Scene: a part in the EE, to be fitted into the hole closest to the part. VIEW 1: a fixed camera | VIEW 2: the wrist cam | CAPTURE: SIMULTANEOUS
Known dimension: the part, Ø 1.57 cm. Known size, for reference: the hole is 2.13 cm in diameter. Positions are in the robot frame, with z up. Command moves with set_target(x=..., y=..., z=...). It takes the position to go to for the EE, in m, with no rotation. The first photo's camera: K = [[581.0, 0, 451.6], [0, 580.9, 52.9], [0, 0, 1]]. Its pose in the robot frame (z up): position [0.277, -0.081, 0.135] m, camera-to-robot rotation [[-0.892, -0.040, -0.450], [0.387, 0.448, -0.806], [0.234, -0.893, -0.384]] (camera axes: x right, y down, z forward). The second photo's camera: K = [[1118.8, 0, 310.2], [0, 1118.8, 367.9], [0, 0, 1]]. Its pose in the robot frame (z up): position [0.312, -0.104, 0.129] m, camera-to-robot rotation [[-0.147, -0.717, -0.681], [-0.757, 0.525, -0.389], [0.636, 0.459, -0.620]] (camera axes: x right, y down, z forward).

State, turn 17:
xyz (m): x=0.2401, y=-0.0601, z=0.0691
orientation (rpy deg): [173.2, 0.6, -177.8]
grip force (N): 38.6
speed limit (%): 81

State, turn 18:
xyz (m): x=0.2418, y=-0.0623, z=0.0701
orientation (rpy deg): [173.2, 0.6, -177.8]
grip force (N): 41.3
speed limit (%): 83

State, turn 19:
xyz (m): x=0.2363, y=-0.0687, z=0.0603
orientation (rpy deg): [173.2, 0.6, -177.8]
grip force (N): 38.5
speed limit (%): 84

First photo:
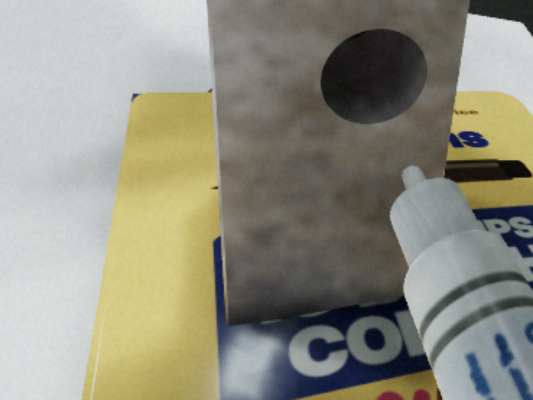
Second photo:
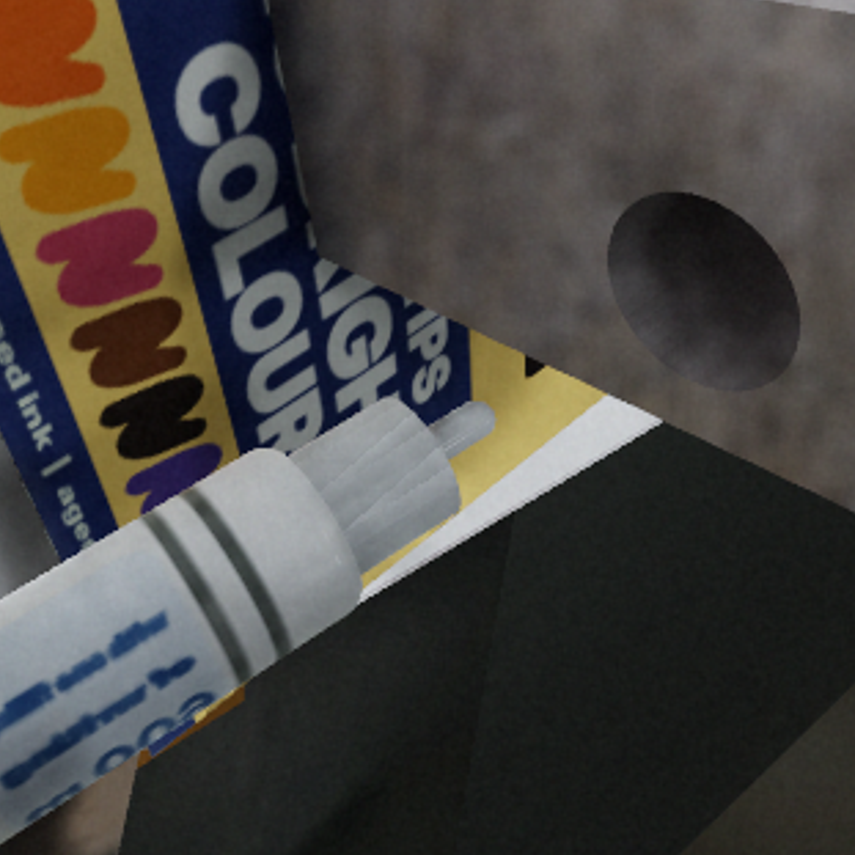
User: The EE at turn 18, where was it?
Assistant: x=0.2418, y=-0.0623, z=0.0701

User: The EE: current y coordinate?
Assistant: -0.0687 m

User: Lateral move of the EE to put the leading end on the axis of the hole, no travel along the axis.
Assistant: set_target(x=0.2370, y=-0.0687, z=0.0637)

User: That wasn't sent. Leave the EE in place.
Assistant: set_target(x=0.2363, y=-0.0687, z=0.0603)
